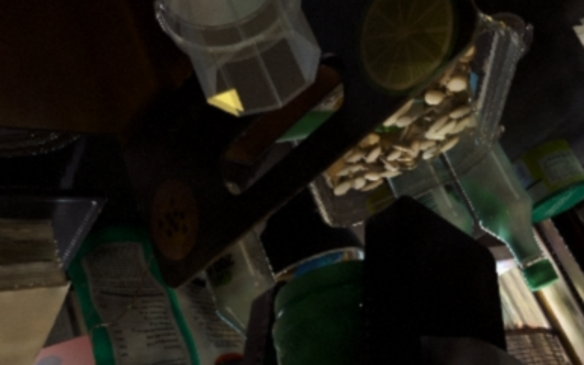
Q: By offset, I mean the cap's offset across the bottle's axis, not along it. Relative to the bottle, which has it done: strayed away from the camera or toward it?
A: away
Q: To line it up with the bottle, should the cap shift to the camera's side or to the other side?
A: the camera's side
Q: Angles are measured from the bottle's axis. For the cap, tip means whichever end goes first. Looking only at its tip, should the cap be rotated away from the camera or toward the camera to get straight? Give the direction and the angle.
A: Toward the camera, 11°
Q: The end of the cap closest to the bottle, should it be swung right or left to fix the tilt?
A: It should be swung left.
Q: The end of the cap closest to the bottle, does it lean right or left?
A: It leans right.
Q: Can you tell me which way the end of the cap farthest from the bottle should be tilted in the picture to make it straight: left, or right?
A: Right
